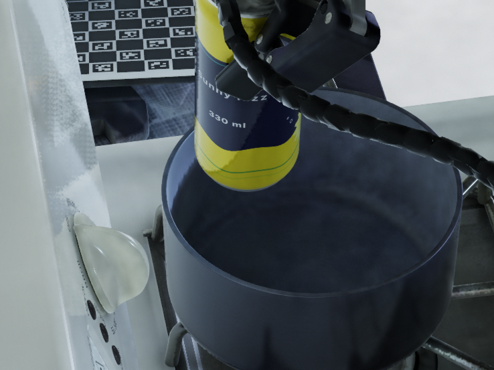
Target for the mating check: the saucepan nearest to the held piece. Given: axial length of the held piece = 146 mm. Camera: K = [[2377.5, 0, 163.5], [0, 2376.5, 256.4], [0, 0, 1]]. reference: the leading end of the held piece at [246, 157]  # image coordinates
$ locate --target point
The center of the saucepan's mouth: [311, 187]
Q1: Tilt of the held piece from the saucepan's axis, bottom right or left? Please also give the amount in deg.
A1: Left, 1°
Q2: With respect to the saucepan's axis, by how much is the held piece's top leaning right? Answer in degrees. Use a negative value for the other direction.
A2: +1
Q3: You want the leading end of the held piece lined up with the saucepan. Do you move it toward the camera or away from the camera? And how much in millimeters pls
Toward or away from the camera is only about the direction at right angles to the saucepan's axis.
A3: Toward, 2.3 mm
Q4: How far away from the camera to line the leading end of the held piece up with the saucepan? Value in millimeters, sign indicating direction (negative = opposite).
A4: -2.3
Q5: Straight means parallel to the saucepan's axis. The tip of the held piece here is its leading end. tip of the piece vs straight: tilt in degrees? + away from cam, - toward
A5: +8°
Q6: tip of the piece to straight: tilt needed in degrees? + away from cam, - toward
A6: -8°
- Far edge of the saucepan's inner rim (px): [311, 88]
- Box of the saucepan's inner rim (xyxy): [167, 89, 456, 293]
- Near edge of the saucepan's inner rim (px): [311, 294]
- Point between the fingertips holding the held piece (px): [222, 48]
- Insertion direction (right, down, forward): [0.03, 0.69, 0.73]
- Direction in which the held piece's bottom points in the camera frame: [0.01, 0.58, 0.81]
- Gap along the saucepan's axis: 20.6 mm
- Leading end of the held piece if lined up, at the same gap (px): [312, 160]
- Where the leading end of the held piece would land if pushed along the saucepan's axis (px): [246, 183]
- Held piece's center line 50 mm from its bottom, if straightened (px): [246, 89]
